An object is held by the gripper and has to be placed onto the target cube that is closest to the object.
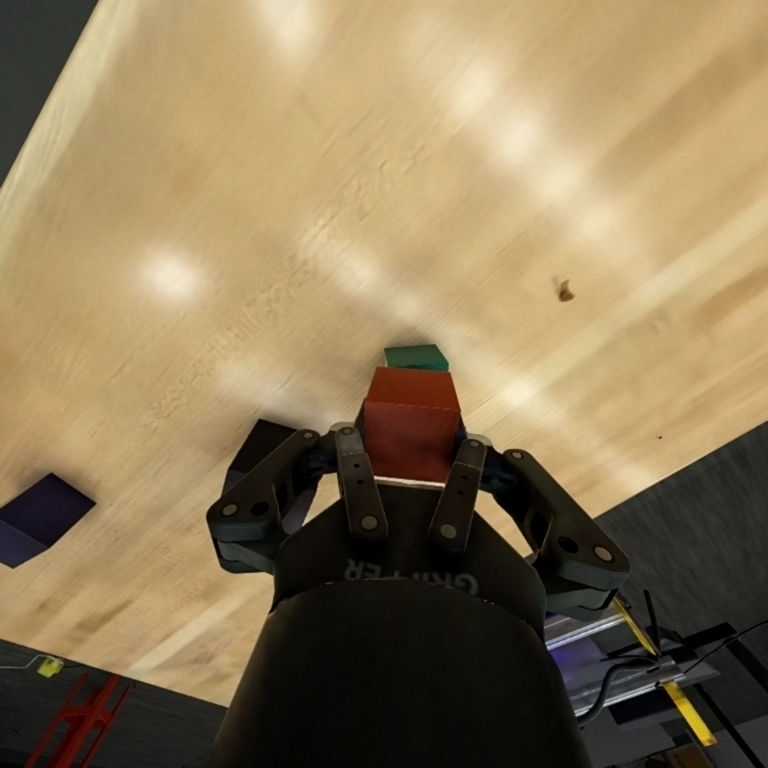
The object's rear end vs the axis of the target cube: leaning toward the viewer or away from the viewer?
toward
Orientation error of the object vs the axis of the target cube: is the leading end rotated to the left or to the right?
right
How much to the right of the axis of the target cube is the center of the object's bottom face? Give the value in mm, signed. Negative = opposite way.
-7.8
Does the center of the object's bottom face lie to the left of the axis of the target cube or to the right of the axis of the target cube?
left
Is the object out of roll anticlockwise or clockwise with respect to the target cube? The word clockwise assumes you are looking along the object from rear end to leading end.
clockwise
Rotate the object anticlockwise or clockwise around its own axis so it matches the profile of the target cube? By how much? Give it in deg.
6° anticlockwise
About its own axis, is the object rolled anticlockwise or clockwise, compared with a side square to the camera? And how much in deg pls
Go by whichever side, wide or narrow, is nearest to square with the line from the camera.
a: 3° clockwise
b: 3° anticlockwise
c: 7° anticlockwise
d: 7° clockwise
a
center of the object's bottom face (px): x=410, y=401
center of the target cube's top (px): x=418, y=392
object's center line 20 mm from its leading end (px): x=409, y=416
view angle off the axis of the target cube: 29°
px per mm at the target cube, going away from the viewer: 1.2
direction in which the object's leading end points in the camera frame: [0.10, -0.42, 0.90]
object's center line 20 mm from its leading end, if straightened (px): x=414, y=416
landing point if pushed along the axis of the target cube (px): x=407, y=393
